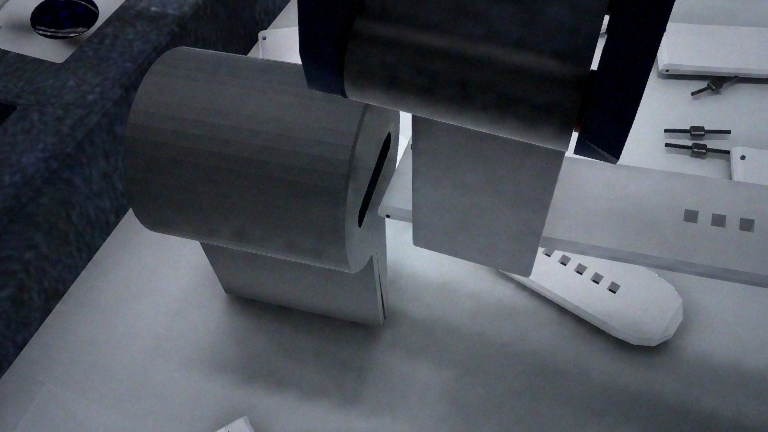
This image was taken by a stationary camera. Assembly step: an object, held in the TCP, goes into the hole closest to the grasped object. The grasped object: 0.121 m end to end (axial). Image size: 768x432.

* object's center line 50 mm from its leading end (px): (660, 216)
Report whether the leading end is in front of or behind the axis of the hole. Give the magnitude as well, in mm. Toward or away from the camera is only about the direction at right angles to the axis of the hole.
behind, 7.9 mm
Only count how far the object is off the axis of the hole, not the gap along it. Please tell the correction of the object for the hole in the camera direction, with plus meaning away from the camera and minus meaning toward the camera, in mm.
-7.9 mm
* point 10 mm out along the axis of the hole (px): (426, 185)
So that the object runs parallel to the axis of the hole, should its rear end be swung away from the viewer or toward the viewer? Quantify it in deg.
away, 7 degrees
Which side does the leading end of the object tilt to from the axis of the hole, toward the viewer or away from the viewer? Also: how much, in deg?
away, 7 degrees
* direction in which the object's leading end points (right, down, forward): [-0.93, -0.17, 0.32]
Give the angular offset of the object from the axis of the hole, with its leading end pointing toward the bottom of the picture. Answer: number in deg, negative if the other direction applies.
+1
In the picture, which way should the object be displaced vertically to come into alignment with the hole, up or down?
Down
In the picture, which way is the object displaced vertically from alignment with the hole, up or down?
Up
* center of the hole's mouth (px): (375, 176)
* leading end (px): (396, 172)
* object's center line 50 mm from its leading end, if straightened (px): (656, 218)
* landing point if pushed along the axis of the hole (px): (385, 170)
